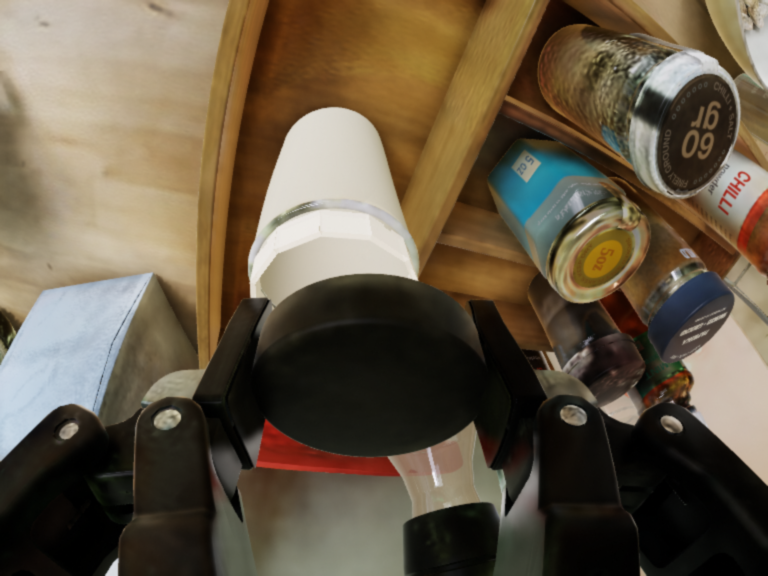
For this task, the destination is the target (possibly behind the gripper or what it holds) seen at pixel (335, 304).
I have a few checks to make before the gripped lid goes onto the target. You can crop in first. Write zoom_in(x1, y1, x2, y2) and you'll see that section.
zoom_in(160, 100, 580, 520)
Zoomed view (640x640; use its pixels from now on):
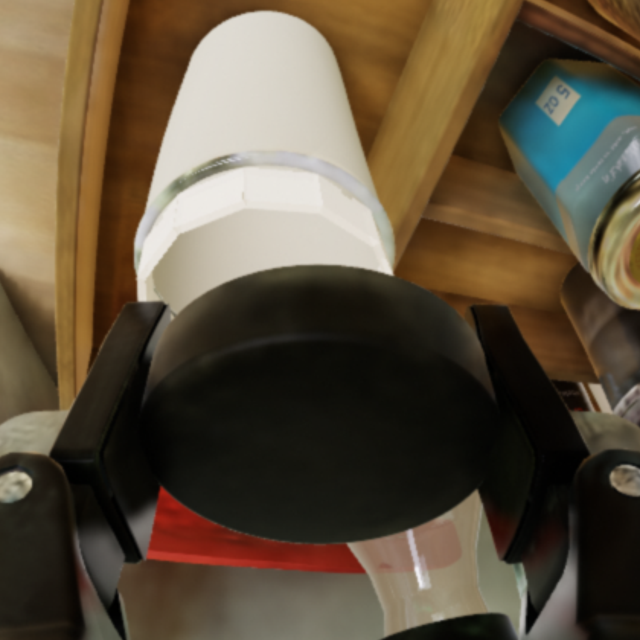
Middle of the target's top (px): (267, 311)
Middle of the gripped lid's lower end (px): (318, 395)
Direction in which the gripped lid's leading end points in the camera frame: [-0.04, -0.63, 0.78]
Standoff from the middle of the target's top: 17.0 mm
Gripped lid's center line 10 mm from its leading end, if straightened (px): (326, 450)
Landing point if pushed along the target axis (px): (308, 316)
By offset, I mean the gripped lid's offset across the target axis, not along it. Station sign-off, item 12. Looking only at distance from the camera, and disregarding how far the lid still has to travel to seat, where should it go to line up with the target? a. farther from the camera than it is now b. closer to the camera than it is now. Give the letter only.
b
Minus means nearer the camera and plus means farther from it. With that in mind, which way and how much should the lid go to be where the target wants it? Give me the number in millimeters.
-2.3 mm
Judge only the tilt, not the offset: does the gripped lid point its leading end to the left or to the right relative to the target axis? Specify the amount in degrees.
Right, 5°
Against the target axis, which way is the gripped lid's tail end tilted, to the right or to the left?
Left
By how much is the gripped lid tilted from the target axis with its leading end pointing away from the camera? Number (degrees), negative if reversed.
3
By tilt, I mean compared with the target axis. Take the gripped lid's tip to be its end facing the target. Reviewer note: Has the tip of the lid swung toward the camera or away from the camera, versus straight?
The tip has swung 3° away from the camera.
